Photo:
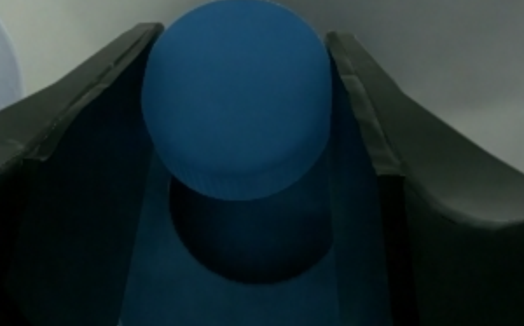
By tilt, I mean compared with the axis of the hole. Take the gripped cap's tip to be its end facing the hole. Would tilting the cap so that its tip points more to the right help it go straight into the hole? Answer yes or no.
no
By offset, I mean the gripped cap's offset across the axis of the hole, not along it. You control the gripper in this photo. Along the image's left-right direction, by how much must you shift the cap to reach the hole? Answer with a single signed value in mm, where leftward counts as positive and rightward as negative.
-6 mm
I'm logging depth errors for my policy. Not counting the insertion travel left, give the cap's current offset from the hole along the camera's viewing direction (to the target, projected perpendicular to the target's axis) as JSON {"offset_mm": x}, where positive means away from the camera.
{"offset_mm": 5}
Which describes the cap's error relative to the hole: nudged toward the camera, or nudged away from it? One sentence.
It's nudged away from the camera.
